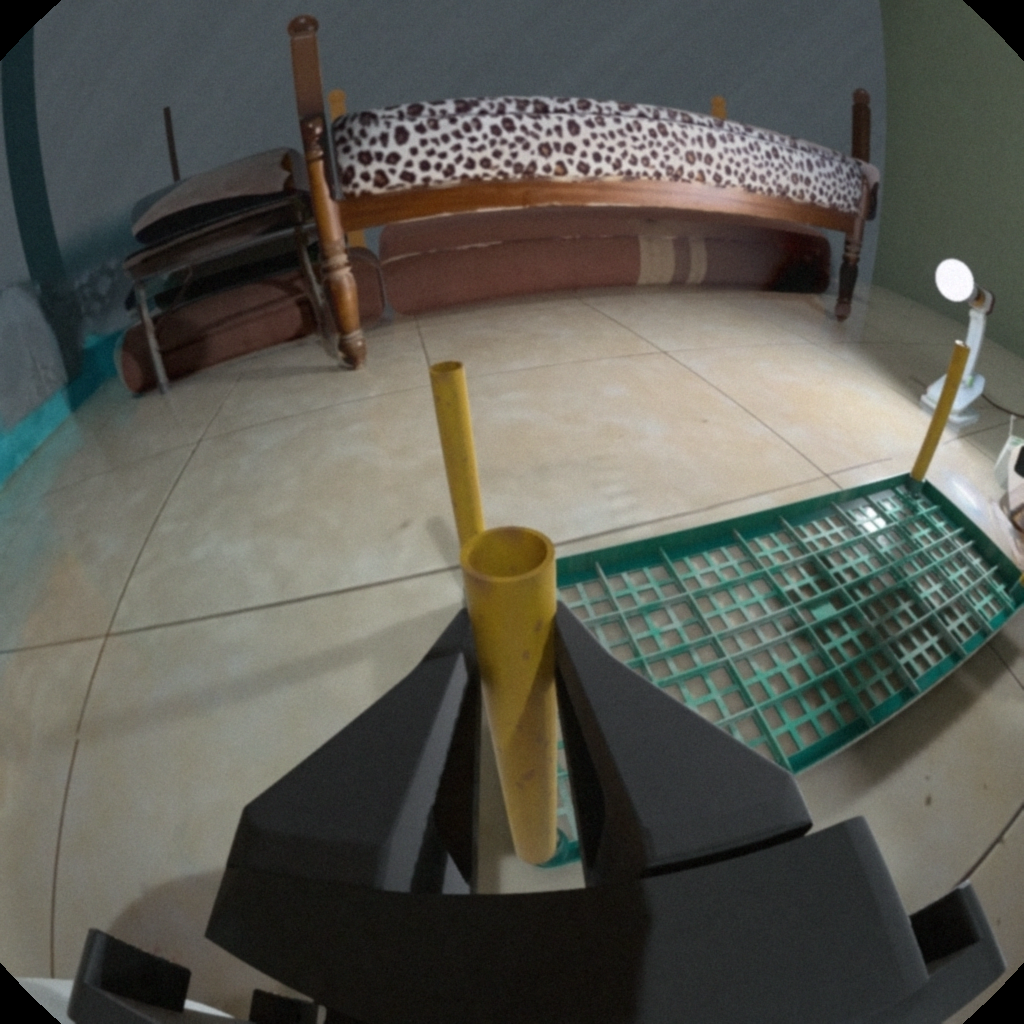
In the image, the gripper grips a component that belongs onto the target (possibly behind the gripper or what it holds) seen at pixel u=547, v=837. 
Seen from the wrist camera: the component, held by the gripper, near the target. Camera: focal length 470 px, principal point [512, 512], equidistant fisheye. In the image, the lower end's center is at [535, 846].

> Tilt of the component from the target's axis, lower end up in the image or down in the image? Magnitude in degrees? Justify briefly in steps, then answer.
Lower end at [535, 846]
50 mm back along its center line: [531, 809]
If it were straight, that would be at [532, 826]
The difference has a component of 17.0 px up in the image
At about 2.31 px/mm, that's 17.0 / 2.31 = 7.4 mm
Its upper end leans asin(7.4 / 50) = 9° that way, so its lower end points down in the image
So: 9 deg down
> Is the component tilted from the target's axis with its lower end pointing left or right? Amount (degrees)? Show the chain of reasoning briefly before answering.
Lower end at [535, 846]
50 mm back along its center line: [531, 809]
If it were straight, that would be at [532, 826]
The difference has a component of 0.4 px left
At about 2.55 px/mm, that's 0.4 / 2.55 = 0.2 mm
Its upper end leans asin(0.2 / 50) = 0° that way
So: 0 deg
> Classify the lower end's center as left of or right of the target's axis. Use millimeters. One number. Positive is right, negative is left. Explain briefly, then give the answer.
Lower end at [535, 846], target at [547, 837]
Gap along the axis ≈ 4.8 mm
Pushed straight on, it lands at [535, 848]
Its miss has a component of 11.4 px left
Scale that way ≈ 2.03 px/mm
Offset = 11.4 / 2.03 = 5.6 mm
So: -5.6
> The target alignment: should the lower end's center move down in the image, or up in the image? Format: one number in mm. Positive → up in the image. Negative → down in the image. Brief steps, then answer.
Lower end at [535, 846], target at [547, 837]
Gap along the axis ≈ 4.8 mm
Pushed straight on, it lands at [535, 848]
Its miss has a component of 10.2 px down in the image
Scale that way ≈ 1.84 px/mm
Offset = 10.2 / 1.84 = 5.5 mm
So: 5.5
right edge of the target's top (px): [562, 836]
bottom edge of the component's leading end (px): [535, 864]
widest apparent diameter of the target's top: 32 px
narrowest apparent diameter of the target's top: 28 px
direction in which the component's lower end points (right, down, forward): [0.07, 0.86, 0.51]
